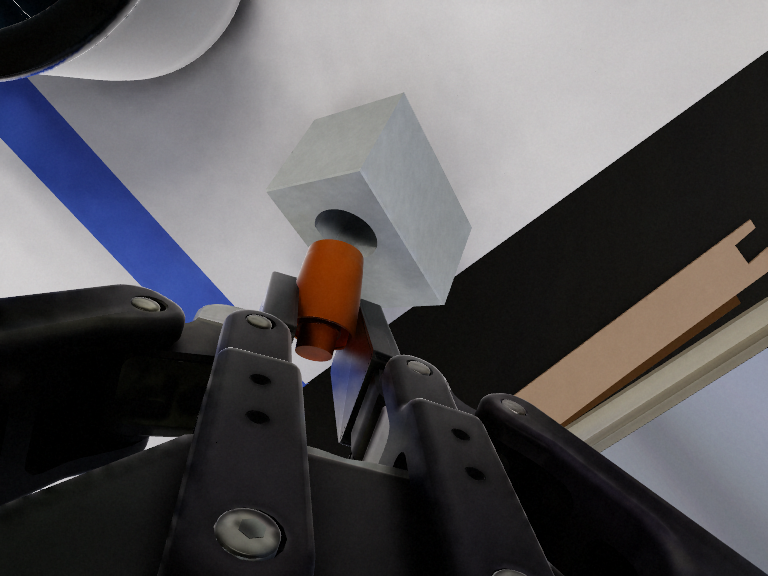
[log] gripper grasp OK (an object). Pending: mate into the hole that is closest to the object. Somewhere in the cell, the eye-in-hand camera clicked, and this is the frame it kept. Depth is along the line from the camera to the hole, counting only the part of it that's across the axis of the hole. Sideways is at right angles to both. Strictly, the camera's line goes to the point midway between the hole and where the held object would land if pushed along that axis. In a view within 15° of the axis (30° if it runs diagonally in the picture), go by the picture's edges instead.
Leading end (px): (336, 255)
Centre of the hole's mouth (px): (345, 234)
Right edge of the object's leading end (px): (363, 263)
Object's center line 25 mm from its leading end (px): (316, 341)
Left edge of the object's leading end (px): (308, 246)
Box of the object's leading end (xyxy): [307, 238, 364, 270]
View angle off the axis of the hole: 52°
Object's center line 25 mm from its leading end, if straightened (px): (295, 330)
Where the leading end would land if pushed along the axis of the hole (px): (350, 229)

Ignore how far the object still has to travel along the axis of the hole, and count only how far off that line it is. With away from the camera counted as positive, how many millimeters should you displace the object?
3 mm

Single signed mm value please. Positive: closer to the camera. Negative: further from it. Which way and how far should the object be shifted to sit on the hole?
-3

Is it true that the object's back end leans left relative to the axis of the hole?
No

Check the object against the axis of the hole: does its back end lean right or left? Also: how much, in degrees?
Right, 13°

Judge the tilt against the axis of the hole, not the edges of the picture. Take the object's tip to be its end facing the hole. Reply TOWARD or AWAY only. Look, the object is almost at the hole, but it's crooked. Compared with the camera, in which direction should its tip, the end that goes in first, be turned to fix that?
AWAY

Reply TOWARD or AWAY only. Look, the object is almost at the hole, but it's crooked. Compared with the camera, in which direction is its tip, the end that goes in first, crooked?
TOWARD
